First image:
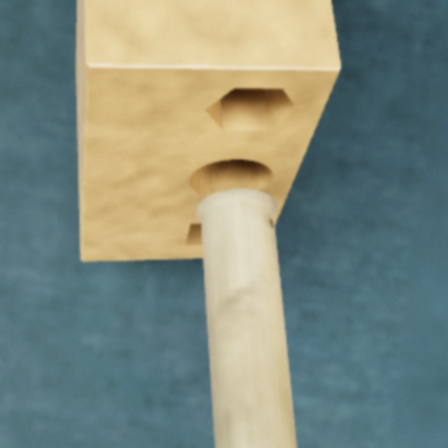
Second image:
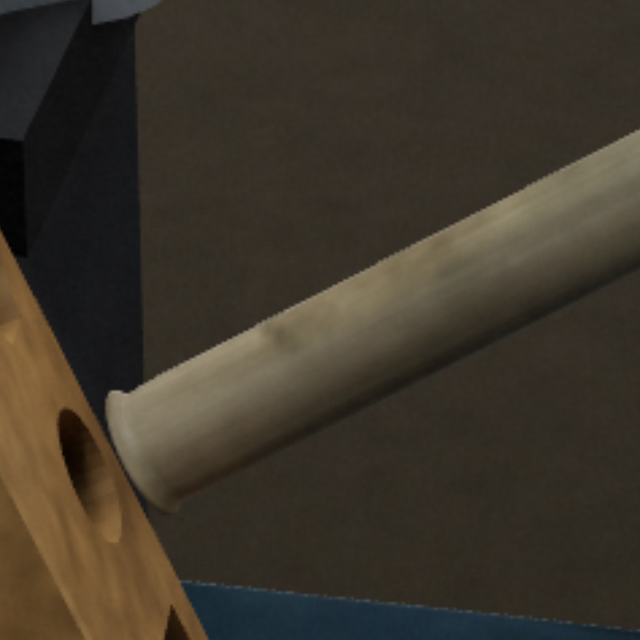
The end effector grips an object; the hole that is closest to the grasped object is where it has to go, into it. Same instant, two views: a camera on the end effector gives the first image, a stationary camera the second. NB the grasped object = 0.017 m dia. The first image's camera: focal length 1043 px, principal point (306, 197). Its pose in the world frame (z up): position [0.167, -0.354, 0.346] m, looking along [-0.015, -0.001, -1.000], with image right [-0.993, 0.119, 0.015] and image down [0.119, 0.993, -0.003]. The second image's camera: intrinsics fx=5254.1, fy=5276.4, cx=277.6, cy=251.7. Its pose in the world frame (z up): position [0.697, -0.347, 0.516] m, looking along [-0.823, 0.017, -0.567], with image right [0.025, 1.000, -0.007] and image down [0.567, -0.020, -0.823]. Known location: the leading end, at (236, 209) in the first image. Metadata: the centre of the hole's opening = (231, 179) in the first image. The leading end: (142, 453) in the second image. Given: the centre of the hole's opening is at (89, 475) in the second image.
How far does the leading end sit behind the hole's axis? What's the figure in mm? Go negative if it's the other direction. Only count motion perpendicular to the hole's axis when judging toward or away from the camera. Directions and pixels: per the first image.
+0.2
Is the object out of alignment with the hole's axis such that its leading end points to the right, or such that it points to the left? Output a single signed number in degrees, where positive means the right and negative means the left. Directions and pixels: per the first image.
+1
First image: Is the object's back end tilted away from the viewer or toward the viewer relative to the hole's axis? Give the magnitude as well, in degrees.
Toward, 6 degrees
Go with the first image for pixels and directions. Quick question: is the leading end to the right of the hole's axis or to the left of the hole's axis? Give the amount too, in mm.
Right, 0.6 mm
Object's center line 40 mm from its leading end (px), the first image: (250, 392)
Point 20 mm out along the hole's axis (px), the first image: (239, 267)
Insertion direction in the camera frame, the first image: [-0.11, -0.90, 0.42]
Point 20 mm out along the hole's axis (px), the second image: (236, 416)
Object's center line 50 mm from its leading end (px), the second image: (494, 275)
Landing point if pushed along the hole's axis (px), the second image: (90, 473)
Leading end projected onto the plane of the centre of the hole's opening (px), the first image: (233, 179)
